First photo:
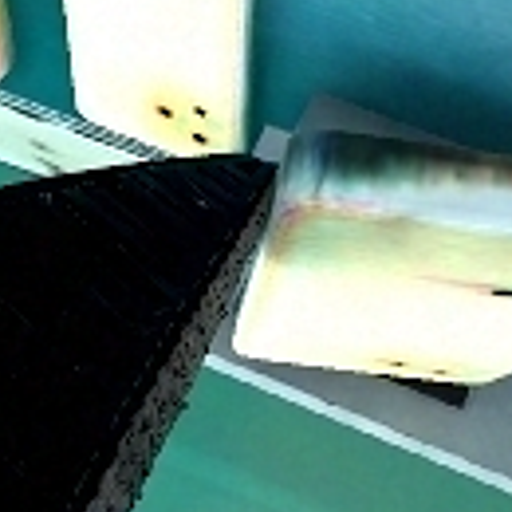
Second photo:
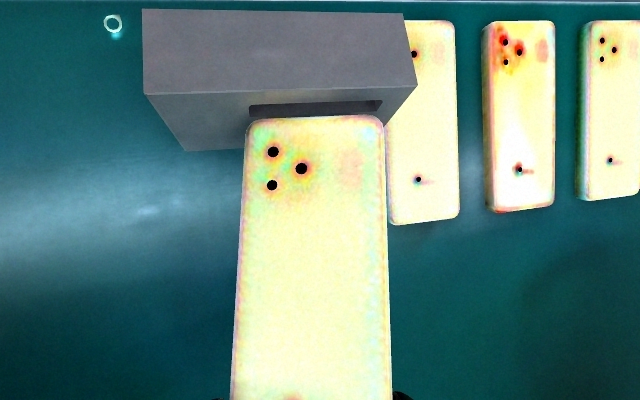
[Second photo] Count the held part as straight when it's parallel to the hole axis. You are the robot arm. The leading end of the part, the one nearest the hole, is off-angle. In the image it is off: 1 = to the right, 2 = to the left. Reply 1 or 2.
1

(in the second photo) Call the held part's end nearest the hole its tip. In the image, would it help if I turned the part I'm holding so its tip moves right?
No

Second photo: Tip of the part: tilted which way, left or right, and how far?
8° to the right

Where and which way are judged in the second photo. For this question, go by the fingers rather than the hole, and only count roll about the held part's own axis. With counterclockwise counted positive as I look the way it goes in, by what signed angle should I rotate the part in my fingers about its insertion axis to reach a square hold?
-12°

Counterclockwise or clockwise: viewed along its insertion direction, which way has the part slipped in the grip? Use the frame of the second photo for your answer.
It has slipped counterclockwise in the grip.

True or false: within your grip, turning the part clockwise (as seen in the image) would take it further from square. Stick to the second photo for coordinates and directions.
False

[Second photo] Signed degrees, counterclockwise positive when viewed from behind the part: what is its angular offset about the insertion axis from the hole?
+16

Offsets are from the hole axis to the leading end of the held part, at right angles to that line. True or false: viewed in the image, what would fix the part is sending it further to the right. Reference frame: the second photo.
True

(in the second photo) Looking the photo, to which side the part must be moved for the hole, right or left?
Right

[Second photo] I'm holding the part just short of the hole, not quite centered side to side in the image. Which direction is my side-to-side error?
Leftward.

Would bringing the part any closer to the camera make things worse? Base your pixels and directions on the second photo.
Yes
